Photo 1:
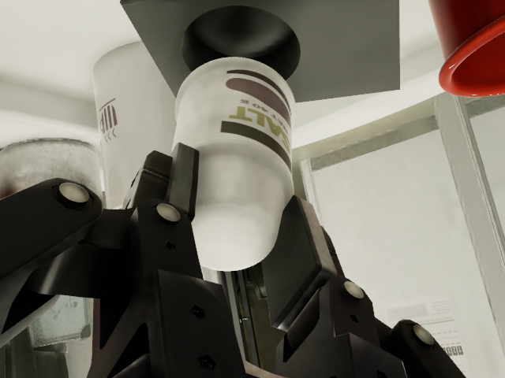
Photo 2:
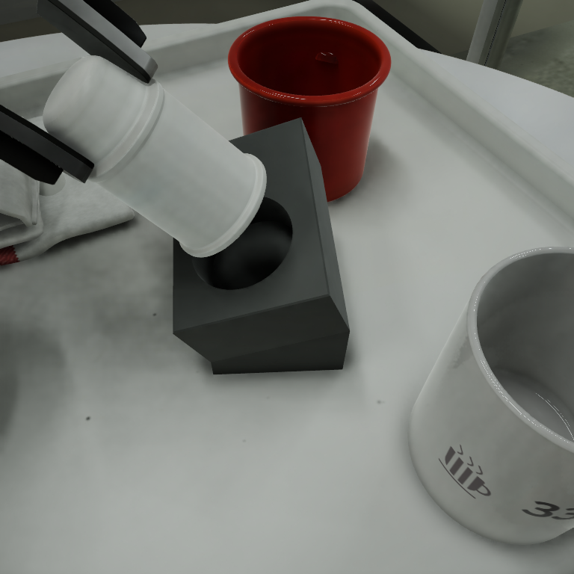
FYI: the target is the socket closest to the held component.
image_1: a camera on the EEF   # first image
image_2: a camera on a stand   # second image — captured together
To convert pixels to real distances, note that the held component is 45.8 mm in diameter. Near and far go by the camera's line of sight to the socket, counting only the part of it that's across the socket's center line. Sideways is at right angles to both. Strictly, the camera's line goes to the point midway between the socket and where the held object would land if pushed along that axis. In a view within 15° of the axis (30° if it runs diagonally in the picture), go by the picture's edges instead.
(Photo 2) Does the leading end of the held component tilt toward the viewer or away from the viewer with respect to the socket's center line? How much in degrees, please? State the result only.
15° toward
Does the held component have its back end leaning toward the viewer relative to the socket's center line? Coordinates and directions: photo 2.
no
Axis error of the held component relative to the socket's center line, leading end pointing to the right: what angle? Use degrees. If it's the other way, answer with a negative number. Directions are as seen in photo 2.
15
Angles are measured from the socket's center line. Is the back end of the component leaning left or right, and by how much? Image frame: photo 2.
Left, 15°
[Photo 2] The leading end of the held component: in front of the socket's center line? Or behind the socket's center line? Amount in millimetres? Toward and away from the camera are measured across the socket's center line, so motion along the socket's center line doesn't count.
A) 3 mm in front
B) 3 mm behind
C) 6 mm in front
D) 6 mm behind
A
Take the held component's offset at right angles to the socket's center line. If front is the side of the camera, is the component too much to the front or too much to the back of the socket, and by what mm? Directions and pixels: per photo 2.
Too much to the front, 3 mm.
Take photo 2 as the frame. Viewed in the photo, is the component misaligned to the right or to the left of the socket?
Right
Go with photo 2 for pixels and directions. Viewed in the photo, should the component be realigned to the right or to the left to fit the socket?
Left
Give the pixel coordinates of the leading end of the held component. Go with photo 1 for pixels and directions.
(235, 112)
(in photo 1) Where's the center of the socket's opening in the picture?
(240, 53)
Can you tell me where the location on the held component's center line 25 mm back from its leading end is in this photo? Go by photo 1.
(232, 150)
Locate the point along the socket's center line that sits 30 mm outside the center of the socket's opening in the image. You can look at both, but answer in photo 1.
(236, 112)
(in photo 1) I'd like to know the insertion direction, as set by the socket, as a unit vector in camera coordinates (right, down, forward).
[0.04, -0.87, 0.50]
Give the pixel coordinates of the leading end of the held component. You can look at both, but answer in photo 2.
(222, 206)
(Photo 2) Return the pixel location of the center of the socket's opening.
(240, 240)
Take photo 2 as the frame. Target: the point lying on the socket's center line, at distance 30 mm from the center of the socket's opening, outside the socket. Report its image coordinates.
(211, 201)
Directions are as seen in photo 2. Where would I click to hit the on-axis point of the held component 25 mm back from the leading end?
(174, 169)
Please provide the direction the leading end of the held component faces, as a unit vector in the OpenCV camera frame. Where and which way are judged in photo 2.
[0.62, 0.43, 0.66]
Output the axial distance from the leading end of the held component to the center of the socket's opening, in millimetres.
27
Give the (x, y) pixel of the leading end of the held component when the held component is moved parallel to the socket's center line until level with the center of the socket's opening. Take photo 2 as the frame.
(248, 241)
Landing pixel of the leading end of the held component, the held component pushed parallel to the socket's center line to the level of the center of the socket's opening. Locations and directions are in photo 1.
(239, 60)
